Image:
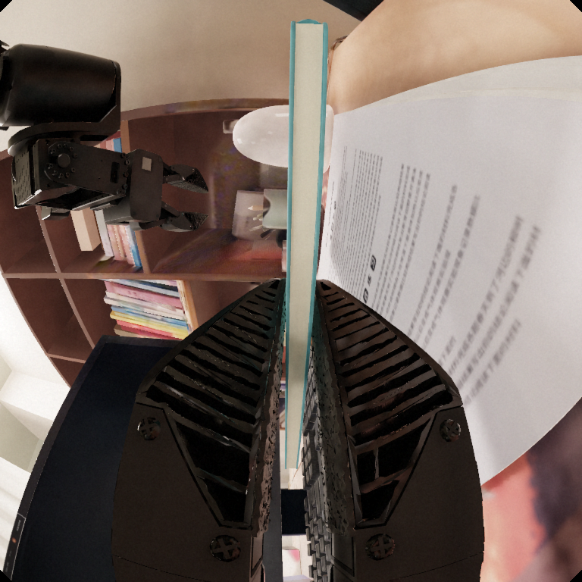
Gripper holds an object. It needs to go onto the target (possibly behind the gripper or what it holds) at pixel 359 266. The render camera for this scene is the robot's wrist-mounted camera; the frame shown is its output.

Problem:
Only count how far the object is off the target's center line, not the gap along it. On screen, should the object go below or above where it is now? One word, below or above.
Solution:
below
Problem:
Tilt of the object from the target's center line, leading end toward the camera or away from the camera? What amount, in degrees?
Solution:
3 degrees toward
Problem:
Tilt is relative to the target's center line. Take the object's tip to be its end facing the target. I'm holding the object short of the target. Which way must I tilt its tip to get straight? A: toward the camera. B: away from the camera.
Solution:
B
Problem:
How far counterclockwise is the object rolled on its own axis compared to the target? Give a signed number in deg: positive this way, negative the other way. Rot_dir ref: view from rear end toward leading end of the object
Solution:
0
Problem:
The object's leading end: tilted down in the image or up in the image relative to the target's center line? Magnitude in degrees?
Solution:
1 degree up
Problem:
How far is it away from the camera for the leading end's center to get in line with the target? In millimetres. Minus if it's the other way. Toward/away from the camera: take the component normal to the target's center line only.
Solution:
15.6
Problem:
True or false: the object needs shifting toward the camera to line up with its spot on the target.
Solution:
False
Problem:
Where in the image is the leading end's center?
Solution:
(300, 225)
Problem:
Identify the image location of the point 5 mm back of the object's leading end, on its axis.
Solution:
(291, 225)
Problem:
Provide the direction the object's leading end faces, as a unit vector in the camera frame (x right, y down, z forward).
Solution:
[1.00, 0.02, 0.00]
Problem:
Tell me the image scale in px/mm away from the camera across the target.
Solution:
0.5
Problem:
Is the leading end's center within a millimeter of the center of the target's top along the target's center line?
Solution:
No
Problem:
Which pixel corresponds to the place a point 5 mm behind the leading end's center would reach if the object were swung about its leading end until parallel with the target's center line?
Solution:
(291, 225)
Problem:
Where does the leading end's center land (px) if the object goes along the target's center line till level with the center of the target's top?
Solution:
(368, 230)
